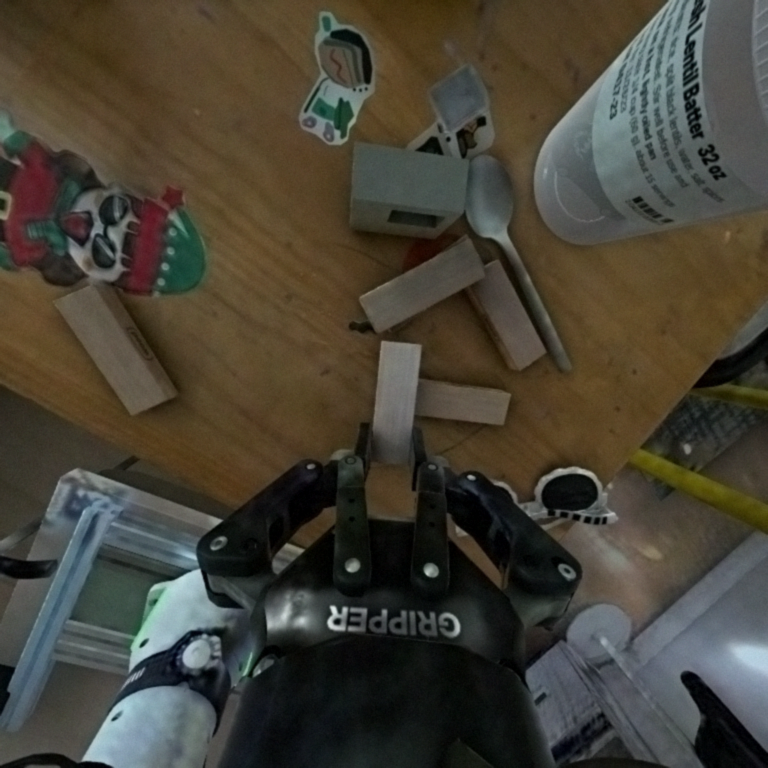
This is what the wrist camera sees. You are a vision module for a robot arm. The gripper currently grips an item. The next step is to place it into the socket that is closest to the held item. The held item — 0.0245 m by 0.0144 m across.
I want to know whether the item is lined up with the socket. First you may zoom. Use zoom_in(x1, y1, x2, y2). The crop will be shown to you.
zoom_in(230, 130, 620, 520)
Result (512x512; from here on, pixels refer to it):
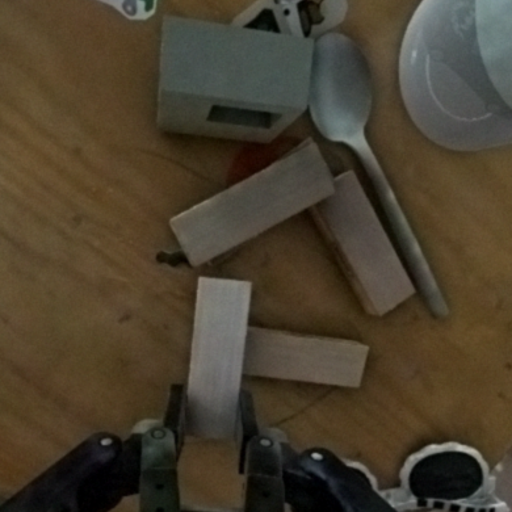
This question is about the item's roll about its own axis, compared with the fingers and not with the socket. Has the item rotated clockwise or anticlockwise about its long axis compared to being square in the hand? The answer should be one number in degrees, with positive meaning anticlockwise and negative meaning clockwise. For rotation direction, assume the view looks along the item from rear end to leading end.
0
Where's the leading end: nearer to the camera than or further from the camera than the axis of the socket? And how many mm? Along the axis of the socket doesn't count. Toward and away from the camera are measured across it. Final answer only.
Further, 3 mm
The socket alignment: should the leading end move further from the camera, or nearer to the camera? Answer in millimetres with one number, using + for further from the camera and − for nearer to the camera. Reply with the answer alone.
-3
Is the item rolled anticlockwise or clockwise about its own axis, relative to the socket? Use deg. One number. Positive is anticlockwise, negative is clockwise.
9
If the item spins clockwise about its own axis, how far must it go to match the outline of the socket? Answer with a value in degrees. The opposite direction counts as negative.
9
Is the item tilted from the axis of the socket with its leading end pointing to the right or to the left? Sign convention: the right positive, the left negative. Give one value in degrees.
1
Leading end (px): (224, 279)
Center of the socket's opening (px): (243, 117)
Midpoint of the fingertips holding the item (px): (210, 404)
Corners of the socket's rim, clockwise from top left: (212, 104), (283, 114), (269, 128), (205, 120)
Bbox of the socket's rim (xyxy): [205, 104, 283, 128]
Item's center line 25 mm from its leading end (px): (219, 331)
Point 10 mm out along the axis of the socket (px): (240, 142)
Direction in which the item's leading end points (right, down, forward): [0.10, -0.99, -0.12]
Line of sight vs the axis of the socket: 72°
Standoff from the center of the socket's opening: 70 mm
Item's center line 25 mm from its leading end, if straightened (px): (220, 331)
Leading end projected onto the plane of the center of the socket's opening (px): (238, 119)
